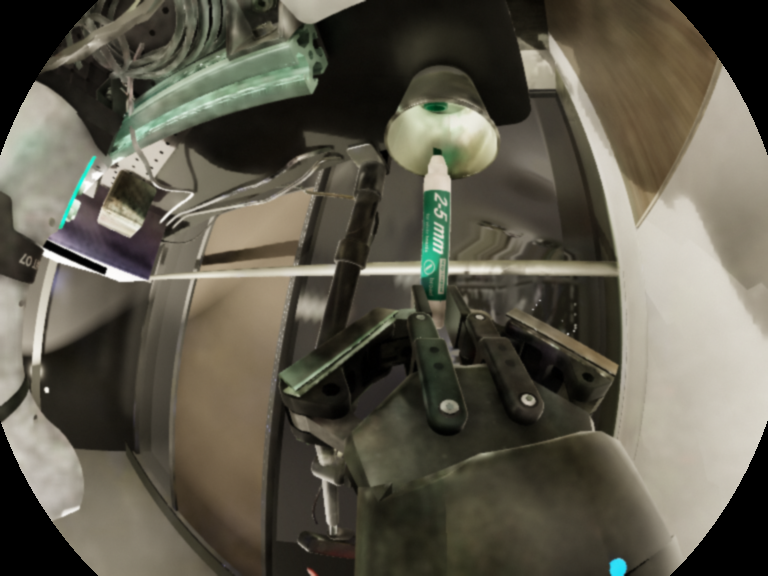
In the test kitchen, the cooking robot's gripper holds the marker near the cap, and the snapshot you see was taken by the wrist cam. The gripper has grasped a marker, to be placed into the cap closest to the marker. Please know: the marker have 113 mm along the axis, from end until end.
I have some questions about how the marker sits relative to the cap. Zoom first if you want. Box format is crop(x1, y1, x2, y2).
crop(360, 60, 510, 210)
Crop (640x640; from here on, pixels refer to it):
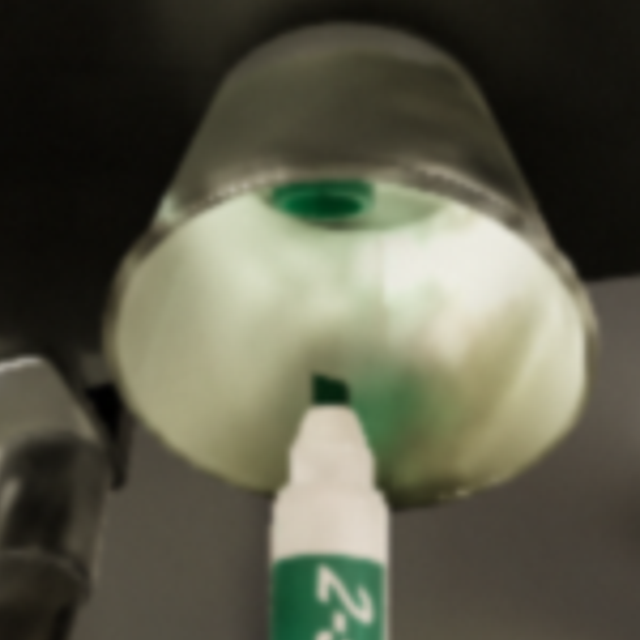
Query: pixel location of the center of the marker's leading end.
(327, 374)
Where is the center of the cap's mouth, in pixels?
(323, 206)
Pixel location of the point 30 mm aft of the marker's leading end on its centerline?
(325, 563)
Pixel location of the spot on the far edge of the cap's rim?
(324, 217)
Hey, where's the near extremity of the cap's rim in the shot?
(323, 193)
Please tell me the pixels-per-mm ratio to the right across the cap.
6.4
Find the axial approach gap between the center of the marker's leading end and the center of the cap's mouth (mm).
29.7 mm
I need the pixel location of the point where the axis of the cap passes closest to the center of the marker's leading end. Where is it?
(326, 382)
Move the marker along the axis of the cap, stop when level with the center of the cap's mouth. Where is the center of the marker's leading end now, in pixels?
(323, 192)
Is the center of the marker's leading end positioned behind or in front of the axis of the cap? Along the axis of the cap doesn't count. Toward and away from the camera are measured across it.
in front
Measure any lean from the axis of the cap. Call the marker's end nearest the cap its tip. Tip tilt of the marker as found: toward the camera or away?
As found, the tip is tilted 13° away from the camera.
